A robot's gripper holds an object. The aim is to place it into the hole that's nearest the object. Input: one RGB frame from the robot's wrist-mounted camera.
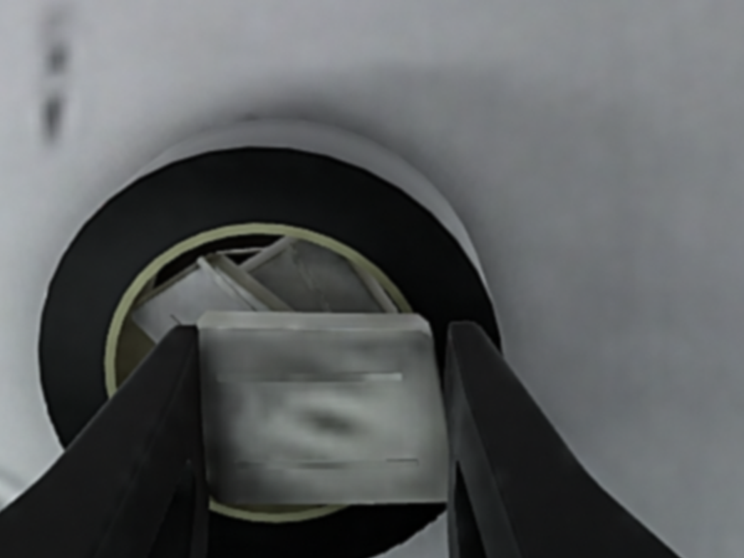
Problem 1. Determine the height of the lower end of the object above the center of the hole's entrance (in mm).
3.9 mm
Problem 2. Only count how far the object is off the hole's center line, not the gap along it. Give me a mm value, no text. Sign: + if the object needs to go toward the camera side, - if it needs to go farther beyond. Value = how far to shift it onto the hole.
-1.7
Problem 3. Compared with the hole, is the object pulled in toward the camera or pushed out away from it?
Pulled in
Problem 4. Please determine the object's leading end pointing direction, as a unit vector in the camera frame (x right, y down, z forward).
[0.03, -0.07, 1.00]
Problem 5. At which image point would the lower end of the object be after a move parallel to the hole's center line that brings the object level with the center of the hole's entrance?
(329, 382)
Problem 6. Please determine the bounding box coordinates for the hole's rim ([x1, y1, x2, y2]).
[116, 232, 420, 512]
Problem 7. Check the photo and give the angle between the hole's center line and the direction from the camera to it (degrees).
25°
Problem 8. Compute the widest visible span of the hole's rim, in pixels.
308 px
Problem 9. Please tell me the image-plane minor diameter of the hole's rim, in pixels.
277 px
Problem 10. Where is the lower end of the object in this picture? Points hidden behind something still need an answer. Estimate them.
(327, 395)
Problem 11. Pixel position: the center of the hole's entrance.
(265, 383)
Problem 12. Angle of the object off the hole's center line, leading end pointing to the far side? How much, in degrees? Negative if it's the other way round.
8
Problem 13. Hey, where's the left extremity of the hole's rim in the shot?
(113, 352)
